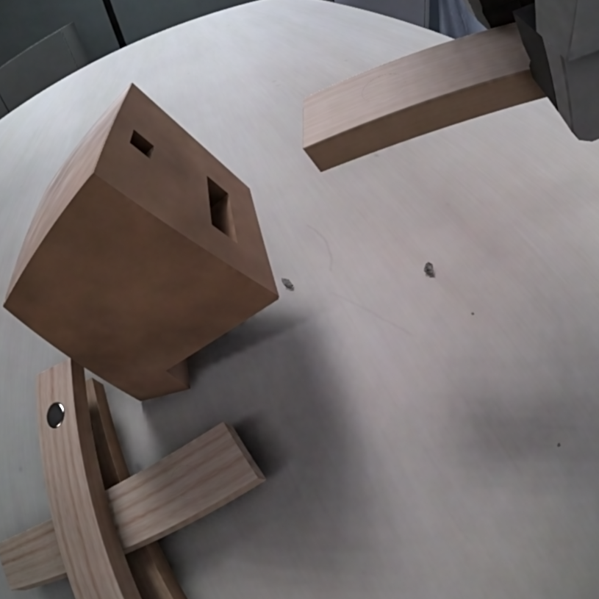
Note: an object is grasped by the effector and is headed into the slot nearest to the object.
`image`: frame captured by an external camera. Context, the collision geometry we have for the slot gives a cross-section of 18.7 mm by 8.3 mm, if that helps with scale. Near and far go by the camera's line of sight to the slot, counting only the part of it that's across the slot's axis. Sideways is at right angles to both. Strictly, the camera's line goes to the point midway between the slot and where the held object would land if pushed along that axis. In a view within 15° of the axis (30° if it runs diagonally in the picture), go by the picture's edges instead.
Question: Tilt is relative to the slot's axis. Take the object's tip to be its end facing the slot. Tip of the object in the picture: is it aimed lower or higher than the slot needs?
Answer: higher
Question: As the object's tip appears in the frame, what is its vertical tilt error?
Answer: Tip tilted up
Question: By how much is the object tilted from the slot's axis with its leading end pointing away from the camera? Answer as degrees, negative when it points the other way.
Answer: +14.6
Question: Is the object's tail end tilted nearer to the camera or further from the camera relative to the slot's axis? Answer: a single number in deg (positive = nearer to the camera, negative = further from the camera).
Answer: +14.6
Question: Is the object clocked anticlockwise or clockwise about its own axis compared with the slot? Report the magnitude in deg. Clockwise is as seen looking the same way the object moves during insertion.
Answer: 0.3° anticlockwise
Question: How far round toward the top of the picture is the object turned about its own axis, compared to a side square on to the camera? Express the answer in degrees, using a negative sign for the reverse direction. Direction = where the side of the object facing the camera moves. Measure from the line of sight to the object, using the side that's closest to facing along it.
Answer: -34.5
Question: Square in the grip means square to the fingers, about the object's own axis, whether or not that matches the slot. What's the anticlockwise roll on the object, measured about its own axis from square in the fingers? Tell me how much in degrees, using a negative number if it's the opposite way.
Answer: -1.3
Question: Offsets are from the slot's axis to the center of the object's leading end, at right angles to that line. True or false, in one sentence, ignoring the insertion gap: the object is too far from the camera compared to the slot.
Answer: False, it is not too far from the camera.
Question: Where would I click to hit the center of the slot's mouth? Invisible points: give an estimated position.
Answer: [221, 207]
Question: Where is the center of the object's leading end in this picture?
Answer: [311, 133]
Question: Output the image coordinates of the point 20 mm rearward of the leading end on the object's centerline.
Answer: [402, 96]
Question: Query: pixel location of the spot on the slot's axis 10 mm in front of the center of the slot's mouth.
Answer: [253, 181]
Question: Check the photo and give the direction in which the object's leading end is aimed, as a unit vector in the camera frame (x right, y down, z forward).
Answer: [-0.89, 0.26, 0.38]
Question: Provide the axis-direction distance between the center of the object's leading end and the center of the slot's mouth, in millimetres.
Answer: 27
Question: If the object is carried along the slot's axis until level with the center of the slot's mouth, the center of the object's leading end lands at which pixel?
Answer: [213, 207]
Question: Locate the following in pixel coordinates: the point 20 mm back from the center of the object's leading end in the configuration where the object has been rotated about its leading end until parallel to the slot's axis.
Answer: [390, 80]
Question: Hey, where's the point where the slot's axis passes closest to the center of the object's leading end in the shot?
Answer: [314, 136]
